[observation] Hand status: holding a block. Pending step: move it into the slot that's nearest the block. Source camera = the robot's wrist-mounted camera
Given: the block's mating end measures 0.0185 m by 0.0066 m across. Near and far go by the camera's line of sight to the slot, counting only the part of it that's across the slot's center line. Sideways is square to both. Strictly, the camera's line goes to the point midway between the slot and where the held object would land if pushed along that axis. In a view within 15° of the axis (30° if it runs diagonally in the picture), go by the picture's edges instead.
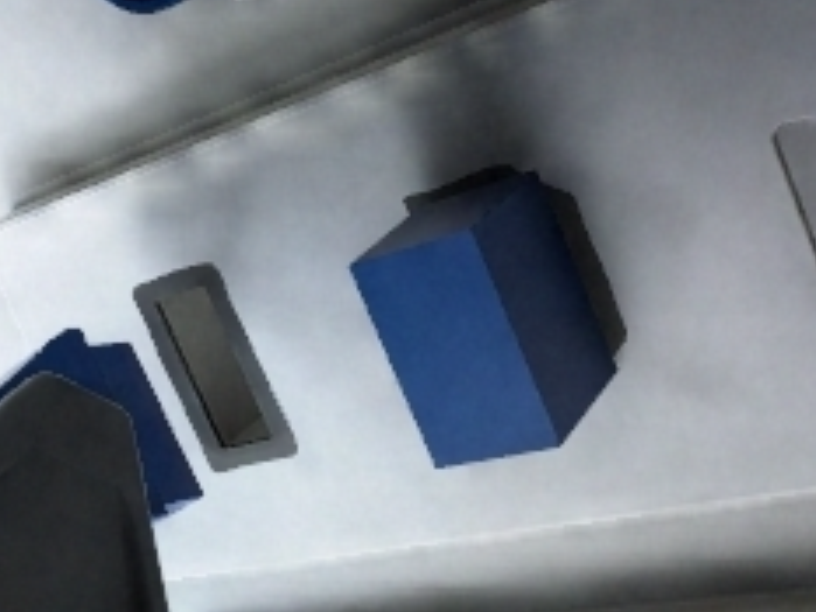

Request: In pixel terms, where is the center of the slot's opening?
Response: (213, 369)
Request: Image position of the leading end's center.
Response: (144, 431)
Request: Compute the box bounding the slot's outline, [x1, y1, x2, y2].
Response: [152, 284, 274, 450]
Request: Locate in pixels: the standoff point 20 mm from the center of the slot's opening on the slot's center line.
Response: (119, 446)
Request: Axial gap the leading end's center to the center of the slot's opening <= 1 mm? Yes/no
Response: No
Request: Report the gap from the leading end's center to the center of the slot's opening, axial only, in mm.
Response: 14.8 mm
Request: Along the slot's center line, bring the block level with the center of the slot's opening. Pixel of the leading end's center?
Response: (212, 375)
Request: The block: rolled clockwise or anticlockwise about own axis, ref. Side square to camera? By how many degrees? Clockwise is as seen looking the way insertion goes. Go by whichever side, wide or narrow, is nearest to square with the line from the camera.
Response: Anticlockwise, 19.4°
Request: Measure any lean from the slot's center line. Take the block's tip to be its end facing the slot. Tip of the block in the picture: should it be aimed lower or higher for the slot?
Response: higher
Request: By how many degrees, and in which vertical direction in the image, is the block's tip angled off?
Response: 17.4° down
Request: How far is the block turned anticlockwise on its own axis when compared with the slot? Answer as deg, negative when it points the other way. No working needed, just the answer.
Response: 15.6
